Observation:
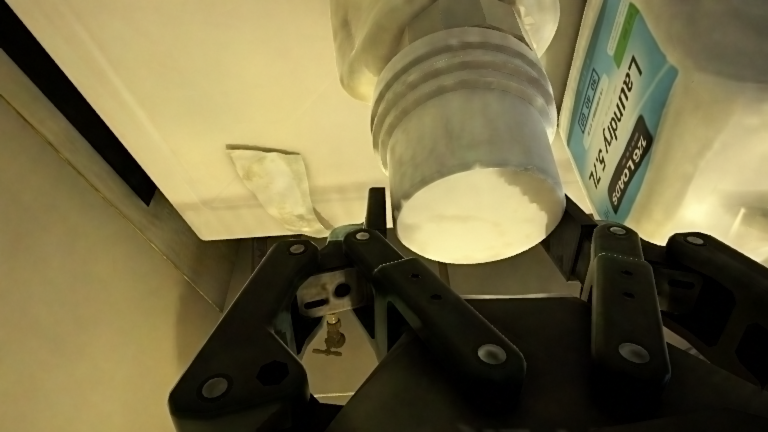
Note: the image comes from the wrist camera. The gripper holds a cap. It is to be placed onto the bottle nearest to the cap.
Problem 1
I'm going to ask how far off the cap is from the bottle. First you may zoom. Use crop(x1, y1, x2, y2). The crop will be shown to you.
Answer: crop(330, 0, 710, 380)
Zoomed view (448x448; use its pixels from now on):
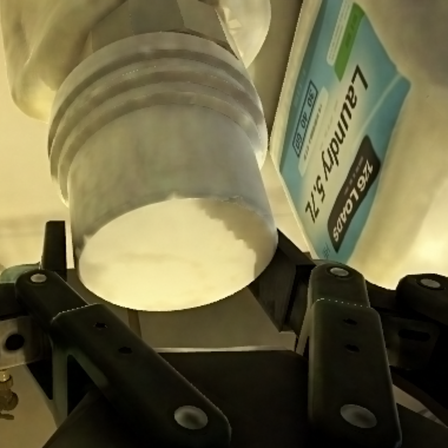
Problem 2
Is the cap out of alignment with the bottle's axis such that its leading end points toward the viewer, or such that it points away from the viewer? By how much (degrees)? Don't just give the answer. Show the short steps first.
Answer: If it were straight, the cap would be seen about 40° from end-on
It's seen about 39° from end-on
Its rear end leans 40 - 39 = 1° toward the viewer, so its leading end points away from the viewer
Answer: Away, 1°
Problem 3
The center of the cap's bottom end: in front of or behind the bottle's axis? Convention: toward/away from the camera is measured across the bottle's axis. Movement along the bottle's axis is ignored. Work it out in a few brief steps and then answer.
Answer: Leading end at (149, 125), bottle at (161, 110)
Gap along the axis ≈ 11.3 mm
Pushed straight on, it lands at (145, 106)
Its miss has a component of 7.3 px toward the viewer
Scale that way ≈ 2.11 px/mm
Offset = 7.3 / 2.11 = 3.5 mm
Answer: In front
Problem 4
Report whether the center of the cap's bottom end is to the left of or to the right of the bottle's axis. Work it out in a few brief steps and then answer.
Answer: Leading end at (149, 125), bottle at (161, 110)
Gap along the axis ≈ 11.3 mm
Pushed straight on, it lands at (145, 106)
Its miss has a component of 14.5 px to the left
Scale that way ≈ 2.67 px/mm
Offset = 14.5 / 2.67 = 5.4 mm
Answer: Left
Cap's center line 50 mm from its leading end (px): (167, 229)
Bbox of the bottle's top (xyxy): [78, 28, 247, 171]
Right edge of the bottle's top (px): (249, 86)
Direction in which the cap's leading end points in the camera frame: [-0.01, -0.80, 0.60]
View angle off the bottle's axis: 38°
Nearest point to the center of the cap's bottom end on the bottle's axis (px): (165, 129)
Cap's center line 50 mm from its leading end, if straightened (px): (169, 229)
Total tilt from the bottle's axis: 1°
